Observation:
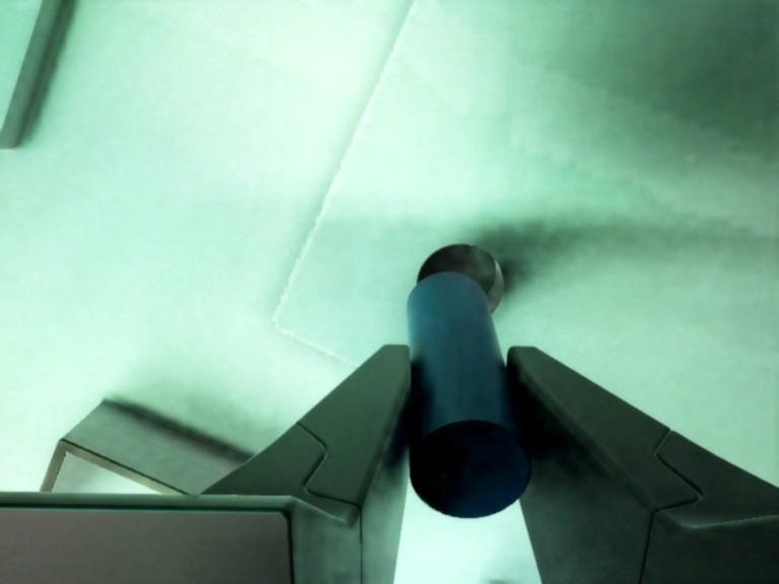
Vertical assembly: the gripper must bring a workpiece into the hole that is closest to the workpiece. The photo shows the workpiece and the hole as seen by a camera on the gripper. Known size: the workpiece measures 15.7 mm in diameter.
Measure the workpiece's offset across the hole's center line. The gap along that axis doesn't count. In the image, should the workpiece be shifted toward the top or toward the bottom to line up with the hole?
Toward the top

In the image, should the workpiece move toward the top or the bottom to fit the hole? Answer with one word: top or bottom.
top

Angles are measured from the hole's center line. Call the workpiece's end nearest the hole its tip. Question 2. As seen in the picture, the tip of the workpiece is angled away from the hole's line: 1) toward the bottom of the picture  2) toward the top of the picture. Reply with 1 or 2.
2

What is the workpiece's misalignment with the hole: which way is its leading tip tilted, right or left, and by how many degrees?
Left, 2 degrees

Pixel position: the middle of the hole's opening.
[460, 286]

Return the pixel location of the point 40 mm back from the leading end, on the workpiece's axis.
[464, 431]

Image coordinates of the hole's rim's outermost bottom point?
[459, 327]

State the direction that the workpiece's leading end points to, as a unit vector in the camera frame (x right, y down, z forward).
[0.01, -0.41, 0.91]

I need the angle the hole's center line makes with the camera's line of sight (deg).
14°

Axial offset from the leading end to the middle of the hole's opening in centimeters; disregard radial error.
Unclear when looking along the axis: roughly 0.00 to 0.80 cm. A side view would help.

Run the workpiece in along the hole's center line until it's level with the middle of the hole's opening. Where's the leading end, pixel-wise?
[446, 303]

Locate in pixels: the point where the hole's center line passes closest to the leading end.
[461, 291]
